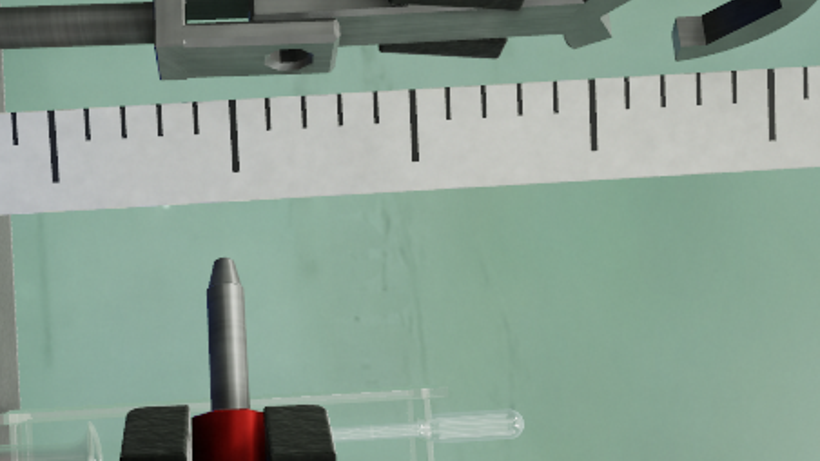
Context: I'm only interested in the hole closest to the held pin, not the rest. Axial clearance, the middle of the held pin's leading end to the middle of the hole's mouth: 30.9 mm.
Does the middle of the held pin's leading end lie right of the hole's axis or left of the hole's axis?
Left

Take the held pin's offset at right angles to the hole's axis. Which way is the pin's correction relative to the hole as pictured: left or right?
Right

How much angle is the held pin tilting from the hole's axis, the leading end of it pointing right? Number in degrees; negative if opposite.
-1

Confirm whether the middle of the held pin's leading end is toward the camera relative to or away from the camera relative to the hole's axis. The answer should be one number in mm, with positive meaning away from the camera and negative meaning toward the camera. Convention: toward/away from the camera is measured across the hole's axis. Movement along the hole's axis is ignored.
-4.7

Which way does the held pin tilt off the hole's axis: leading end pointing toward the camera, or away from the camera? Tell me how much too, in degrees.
Away, 6 deg

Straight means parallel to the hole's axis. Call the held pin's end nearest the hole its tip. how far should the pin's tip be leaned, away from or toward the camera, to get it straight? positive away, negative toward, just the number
-6°

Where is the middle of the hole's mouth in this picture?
(289, 59)

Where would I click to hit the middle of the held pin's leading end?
(223, 260)

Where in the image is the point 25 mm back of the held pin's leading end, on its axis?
(232, 443)

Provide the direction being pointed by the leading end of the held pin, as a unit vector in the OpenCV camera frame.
[-0.04, -0.94, 0.35]

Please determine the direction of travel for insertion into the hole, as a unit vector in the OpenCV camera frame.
[-0.03, -0.97, 0.25]

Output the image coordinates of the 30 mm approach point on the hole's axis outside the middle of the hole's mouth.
(298, 260)

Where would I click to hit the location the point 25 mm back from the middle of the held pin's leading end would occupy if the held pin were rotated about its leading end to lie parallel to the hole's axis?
(229, 447)

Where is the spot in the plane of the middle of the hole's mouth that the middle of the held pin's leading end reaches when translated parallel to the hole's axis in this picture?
(217, 47)
